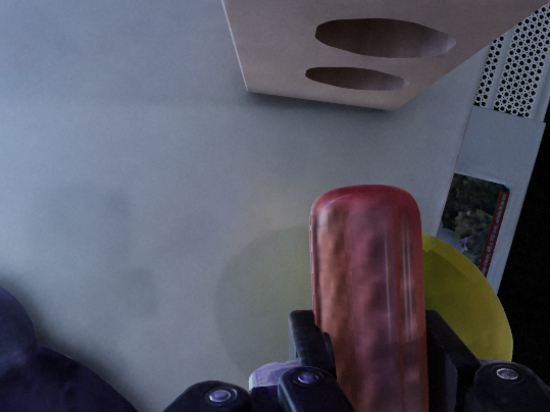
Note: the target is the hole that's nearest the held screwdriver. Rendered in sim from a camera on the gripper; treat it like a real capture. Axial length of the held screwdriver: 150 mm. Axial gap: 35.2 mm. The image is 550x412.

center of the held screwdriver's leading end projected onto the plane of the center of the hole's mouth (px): (382, 48)
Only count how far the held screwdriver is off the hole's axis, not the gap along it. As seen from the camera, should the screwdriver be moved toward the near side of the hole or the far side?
near
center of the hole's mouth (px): (382, 40)
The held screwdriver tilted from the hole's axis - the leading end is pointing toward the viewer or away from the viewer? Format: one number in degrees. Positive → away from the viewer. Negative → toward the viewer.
2.3
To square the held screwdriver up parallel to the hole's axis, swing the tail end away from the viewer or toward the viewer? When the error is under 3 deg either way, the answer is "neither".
neither
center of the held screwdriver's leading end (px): (361, 185)
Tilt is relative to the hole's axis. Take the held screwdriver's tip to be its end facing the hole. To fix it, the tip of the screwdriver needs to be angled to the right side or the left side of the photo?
It needs to be angled to the right side.
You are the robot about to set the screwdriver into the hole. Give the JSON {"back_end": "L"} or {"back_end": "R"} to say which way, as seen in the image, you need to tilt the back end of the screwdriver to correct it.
{"back_end": "L"}
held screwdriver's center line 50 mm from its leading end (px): (371, 375)
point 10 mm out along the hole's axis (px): (376, 81)
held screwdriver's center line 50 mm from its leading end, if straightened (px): (333, 370)
